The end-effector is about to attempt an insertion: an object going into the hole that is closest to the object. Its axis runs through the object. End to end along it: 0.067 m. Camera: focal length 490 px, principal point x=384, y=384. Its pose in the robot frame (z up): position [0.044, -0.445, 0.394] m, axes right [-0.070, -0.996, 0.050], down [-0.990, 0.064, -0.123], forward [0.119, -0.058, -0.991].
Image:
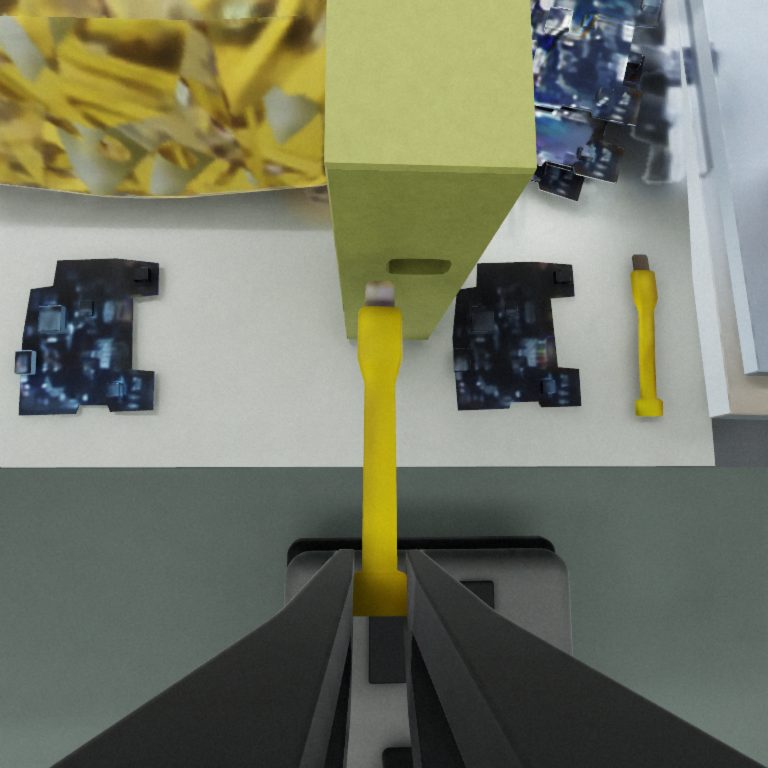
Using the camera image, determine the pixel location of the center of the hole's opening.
x=418, y=267
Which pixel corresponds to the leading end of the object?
x=380, y=282
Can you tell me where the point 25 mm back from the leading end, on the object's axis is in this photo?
x=379, y=388
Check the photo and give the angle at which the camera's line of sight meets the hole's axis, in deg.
70
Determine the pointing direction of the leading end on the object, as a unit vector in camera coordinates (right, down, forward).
[0.00, -0.94, 0.35]
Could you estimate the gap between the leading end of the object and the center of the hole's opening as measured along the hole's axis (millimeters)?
6
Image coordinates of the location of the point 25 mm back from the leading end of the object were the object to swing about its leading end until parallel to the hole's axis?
x=379, y=394
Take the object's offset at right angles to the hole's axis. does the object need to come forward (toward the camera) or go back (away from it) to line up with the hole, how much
back, 7 mm
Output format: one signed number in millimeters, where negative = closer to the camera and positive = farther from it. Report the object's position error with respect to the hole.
-7
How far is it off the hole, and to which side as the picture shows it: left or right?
9 mm to the left
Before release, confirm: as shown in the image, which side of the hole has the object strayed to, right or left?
Left
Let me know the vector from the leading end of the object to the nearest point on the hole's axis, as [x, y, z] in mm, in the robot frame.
[-0.7, -9.3, -6.4]
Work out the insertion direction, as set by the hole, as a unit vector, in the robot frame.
[1.00, -0.07, 0.00]
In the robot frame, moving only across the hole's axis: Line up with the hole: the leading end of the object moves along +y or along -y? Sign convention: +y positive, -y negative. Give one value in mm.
-9
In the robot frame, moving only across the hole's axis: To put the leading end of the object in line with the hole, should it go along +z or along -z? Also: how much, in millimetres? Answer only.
6 mm -z
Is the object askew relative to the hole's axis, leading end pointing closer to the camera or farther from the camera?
farther
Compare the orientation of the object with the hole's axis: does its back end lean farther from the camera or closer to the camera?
closer
